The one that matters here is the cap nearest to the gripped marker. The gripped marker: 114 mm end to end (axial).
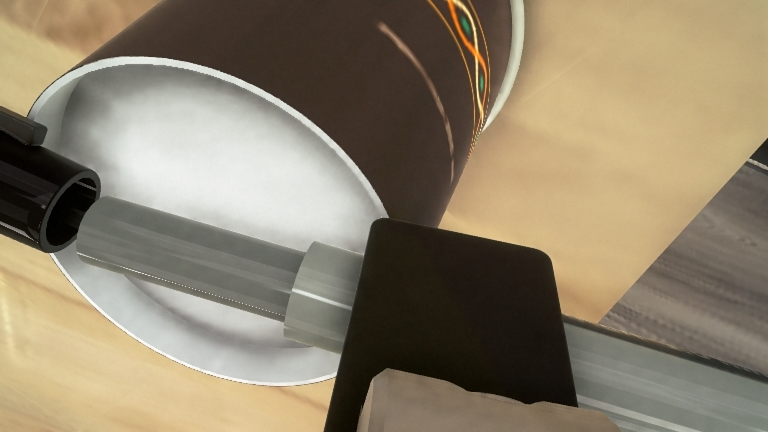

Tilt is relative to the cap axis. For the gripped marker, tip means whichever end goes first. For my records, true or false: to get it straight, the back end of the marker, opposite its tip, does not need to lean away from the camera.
False
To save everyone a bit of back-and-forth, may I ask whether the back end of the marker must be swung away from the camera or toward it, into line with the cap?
Away
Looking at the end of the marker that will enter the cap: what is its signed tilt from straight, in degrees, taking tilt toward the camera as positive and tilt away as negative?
-7°
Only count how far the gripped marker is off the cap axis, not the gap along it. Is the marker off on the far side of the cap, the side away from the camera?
No
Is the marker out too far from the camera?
No
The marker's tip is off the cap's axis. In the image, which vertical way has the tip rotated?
Down
